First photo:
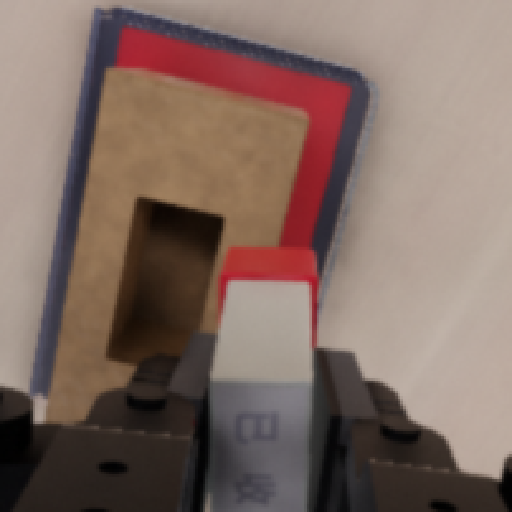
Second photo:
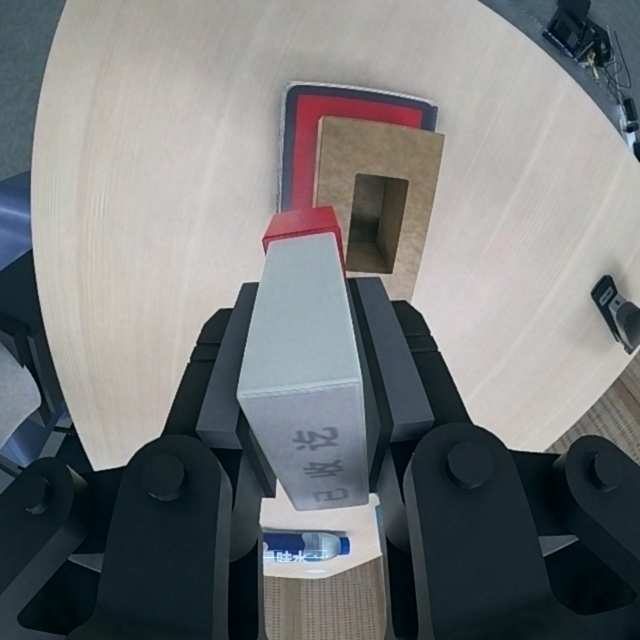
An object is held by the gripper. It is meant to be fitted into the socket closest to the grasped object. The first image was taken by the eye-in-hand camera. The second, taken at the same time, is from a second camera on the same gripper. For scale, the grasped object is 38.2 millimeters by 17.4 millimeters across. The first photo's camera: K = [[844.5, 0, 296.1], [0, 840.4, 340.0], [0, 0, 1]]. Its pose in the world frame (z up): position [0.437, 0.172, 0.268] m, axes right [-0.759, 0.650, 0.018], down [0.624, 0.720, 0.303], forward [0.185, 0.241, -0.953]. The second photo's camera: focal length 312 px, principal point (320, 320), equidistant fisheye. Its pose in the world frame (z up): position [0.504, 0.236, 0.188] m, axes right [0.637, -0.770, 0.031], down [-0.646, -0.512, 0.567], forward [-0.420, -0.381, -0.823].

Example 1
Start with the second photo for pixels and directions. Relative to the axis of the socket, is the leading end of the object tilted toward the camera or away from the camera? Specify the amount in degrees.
Away, 1°
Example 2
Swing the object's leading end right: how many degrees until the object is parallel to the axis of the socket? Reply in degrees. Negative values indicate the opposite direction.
1
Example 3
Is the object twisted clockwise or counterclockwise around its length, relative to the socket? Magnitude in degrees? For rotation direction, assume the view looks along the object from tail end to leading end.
Counterclockwise, 12°
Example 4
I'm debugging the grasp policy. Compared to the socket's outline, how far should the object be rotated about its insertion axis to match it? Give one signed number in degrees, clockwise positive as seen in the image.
12°
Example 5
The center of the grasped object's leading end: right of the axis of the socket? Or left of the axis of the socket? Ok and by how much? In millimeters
Left, 25.7 mm
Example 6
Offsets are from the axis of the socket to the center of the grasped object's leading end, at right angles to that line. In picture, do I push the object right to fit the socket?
Yes
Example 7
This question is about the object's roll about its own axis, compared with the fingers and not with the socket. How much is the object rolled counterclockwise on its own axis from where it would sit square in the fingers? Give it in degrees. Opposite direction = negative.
6
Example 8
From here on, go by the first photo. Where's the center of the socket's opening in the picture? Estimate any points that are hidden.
(163, 289)
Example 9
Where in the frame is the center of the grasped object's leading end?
(269, 337)
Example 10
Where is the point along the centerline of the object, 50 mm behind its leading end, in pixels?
(262, 443)
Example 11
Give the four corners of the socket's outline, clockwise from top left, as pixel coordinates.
(136, 195), (225, 217), (188, 377), (104, 359)
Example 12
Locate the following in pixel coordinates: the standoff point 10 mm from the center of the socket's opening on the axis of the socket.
(158, 300)
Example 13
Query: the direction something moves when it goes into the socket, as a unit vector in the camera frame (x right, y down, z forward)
[-0.02, -0.30, 0.95]
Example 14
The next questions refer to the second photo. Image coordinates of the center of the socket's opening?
(375, 226)
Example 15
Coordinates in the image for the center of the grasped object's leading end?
(312, 270)
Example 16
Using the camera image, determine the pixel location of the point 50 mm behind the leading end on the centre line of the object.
(316, 391)
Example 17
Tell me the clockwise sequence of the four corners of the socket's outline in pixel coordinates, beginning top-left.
(355, 172), (409, 179), (392, 274), (344, 271)
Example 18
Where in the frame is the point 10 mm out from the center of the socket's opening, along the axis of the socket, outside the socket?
(381, 234)
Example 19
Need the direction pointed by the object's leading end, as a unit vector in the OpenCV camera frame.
[-0.03, -0.55, 0.84]
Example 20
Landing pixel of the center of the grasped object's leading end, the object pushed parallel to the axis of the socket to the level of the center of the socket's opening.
(311, 233)
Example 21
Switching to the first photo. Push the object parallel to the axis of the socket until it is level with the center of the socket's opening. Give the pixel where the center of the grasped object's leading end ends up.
(271, 295)
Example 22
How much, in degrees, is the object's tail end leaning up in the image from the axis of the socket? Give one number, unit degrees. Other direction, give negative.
-1
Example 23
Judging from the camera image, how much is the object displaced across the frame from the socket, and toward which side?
26.3 mm toward the right
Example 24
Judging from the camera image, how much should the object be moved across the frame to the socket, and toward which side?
26.3 mm toward the left
